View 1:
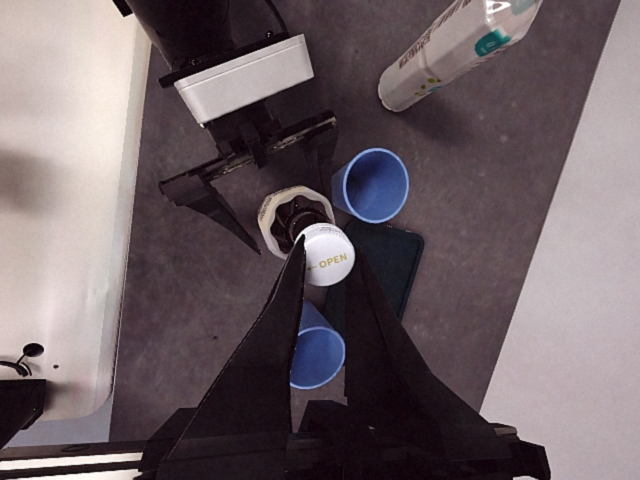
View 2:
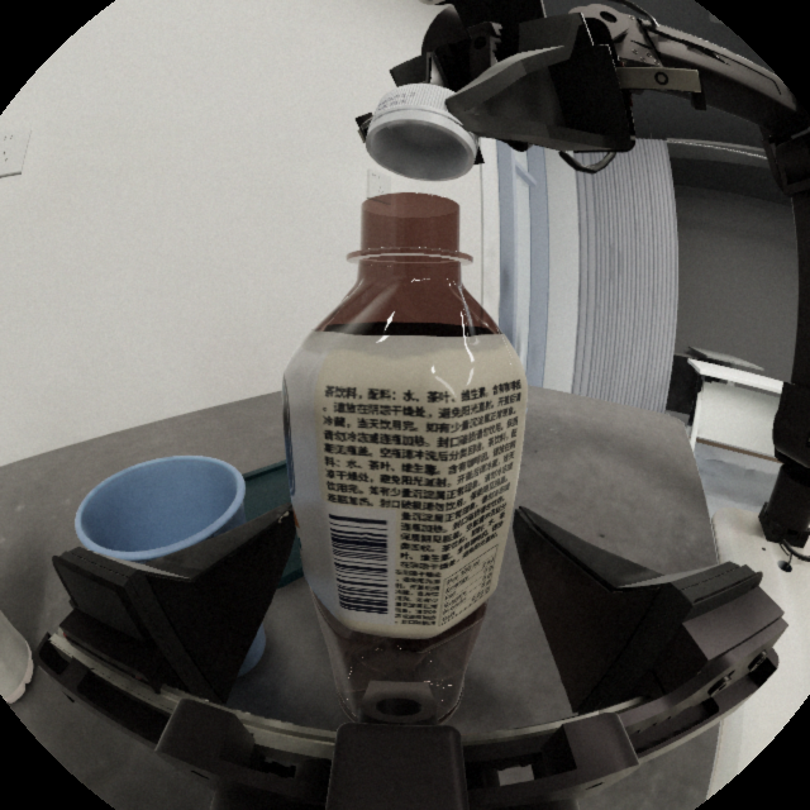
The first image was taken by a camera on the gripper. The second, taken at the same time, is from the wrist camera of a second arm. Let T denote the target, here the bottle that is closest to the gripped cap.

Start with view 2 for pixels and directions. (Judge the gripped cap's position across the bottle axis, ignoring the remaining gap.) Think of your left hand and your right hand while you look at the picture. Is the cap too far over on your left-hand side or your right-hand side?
It's too far over on the right-hand side.

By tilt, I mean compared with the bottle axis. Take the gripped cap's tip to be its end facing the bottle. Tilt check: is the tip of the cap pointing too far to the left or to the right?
left

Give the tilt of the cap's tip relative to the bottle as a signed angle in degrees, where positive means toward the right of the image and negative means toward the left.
-10°

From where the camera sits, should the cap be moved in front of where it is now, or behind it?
in front

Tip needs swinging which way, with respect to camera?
Away from the camera.
